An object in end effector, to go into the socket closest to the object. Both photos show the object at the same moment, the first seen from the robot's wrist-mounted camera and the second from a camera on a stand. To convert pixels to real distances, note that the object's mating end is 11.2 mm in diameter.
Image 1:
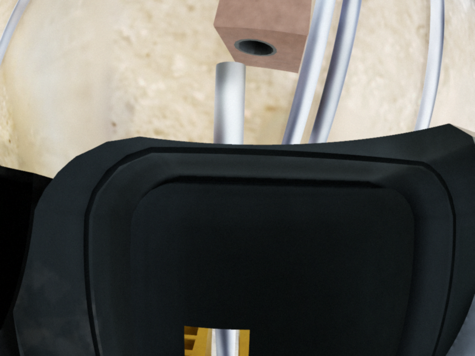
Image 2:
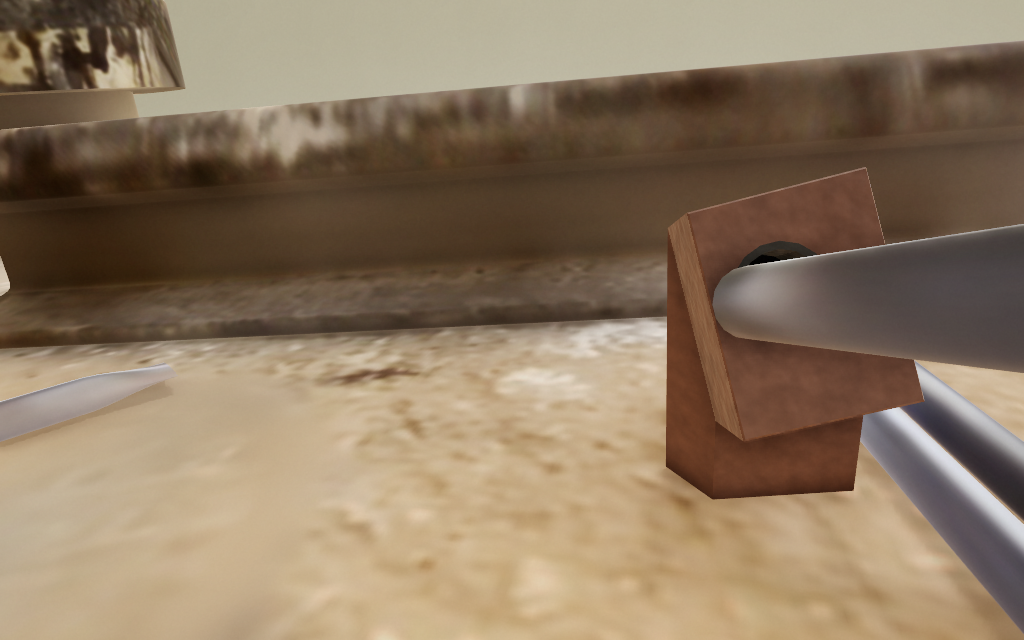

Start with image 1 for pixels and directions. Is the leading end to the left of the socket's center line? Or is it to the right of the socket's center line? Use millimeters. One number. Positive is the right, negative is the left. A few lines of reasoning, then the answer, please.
Leading end at x=230, y=66, socket at x=255, y=48
Gap along the axis ≈ 8.4 mm
Pushed straight in, it lands at x=234, y=46
Its miss has a component of 20.7 px to the left
Scale that way ≈ 2.64 px/mm
Offset = 20.7 / 2.64 = 7.8 mm
So: -7.8
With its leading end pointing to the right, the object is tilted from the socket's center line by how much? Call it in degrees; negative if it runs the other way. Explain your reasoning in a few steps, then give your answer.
Leading end at x=230, y=66
50 mm back along its center line: x=227, y=195
If it were straight, that would be at x=209, y=193
The difference has a component of 17.3 px to the right
At about 2.57 px/mm, that's 17.3 / 2.57 = 6.7 mm
Its rear end leans asin(6.7 / 50) = 8° that way, so its leading end points to the left
So: -8
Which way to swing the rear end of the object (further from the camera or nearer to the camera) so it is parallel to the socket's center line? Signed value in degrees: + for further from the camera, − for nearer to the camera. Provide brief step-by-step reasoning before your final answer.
If it were straight, the object would be seen about 73° from end-on
It's seen about 73° from end-on
Its rear end leans 73 - 73 = 0°
So: 0
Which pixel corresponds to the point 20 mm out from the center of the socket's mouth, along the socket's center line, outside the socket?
x=246, y=97
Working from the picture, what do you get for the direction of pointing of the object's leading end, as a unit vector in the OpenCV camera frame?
[0.03, -0.98, -0.20]
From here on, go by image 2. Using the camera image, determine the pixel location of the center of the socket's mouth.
x=781, y=289
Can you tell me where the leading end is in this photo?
x=748, y=302
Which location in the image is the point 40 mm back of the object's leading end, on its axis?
x=940, y=299
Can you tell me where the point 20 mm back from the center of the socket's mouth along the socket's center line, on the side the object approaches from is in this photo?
x=833, y=284
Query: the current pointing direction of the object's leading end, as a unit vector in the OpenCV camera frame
[-0.05, -0.02, 1.00]
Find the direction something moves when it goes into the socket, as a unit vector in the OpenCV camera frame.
[0.09, -0.02, 1.00]
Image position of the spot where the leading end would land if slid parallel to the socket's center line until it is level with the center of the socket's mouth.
x=733, y=303
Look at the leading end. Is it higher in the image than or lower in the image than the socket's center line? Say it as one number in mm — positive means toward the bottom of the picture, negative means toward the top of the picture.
1.7
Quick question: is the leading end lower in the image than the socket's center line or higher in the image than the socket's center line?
Lower
